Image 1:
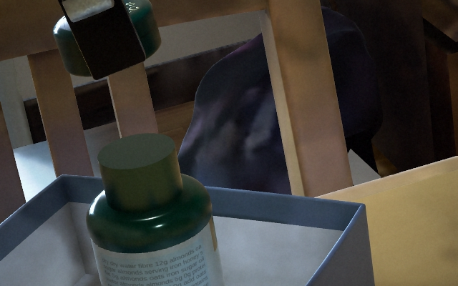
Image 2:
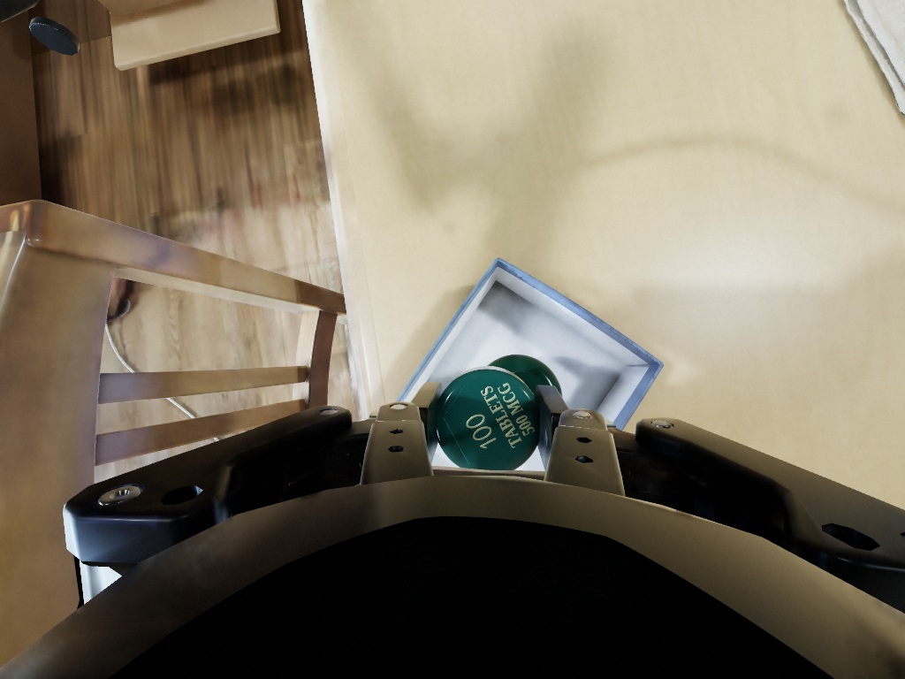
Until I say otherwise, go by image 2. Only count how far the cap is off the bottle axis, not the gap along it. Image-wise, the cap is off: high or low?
Low

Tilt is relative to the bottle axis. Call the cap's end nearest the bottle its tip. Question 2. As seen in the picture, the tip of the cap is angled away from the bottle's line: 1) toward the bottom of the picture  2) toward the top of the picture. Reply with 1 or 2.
2

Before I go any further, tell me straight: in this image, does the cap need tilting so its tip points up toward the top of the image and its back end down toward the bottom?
No

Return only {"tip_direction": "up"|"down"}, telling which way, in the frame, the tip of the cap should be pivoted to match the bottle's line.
{"tip_direction": "down"}

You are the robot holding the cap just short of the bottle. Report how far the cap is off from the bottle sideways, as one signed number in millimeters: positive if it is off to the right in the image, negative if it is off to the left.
-17 mm
